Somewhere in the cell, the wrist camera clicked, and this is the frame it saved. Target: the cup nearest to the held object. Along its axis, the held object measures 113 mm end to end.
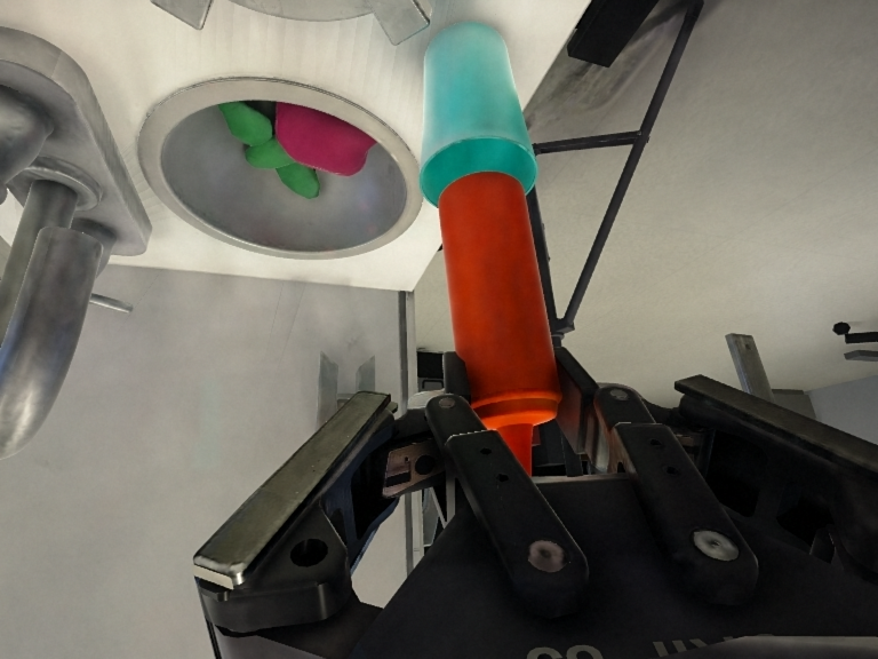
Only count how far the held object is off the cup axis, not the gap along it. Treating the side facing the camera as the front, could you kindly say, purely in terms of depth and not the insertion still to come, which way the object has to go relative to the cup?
Toward the front
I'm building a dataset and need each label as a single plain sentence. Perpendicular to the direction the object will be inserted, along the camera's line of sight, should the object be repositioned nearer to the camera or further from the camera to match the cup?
It should be repositioned nearer to the camera.
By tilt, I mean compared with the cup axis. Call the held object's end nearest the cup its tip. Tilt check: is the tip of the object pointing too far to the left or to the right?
left
